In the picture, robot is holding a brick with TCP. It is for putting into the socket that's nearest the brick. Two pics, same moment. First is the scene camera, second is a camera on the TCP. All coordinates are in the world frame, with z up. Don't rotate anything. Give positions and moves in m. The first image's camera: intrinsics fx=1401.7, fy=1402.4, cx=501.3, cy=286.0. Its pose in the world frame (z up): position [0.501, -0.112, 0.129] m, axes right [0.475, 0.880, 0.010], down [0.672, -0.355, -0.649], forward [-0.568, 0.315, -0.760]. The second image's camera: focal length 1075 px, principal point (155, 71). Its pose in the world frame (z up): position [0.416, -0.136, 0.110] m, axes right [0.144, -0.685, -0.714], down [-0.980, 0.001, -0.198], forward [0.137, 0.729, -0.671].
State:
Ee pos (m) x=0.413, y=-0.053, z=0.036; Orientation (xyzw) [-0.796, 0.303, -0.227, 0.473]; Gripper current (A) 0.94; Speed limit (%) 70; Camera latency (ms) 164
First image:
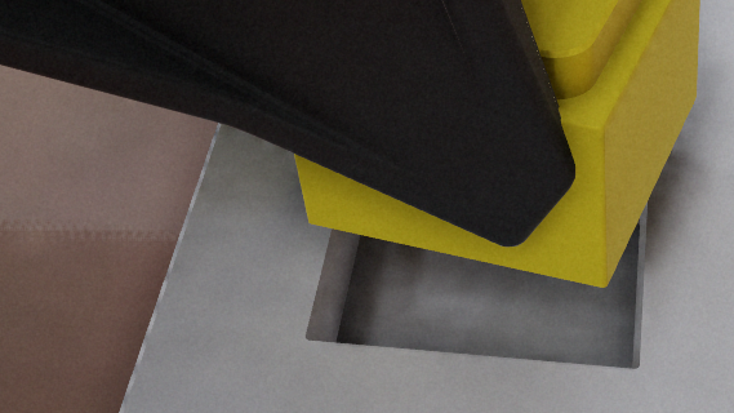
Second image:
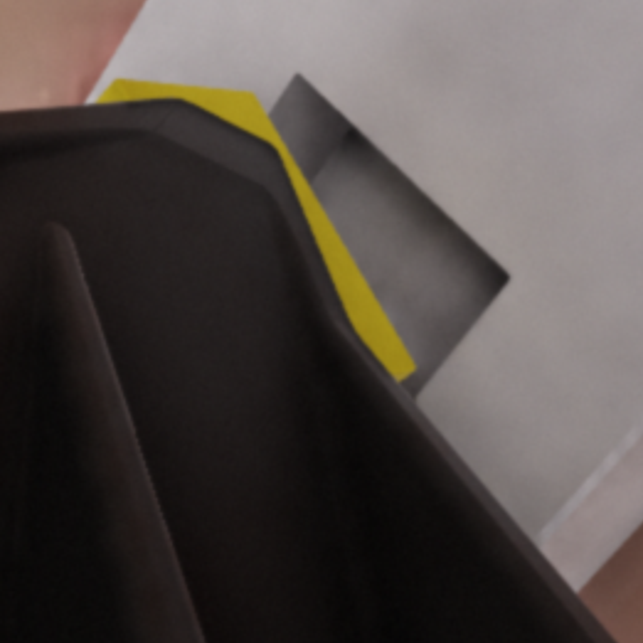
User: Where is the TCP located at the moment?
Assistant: x=0.413, y=-0.053, z=0.036
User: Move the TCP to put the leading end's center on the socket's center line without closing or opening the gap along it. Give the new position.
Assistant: x=0.416, y=-0.057, z=0.036
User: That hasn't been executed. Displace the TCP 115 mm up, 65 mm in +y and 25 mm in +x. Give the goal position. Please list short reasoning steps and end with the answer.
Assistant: Now at x=0.413, y=-0.053, z=0.036
Move by x=0.025, y=0.065, z=0.115
x: 0.413 + 0.025 = 0.438
y: -0.053 + 0.065 = 0.012
z: 0.036 + 0.115 = 0.151
=> x=0.438, y=0.012, z=0.151
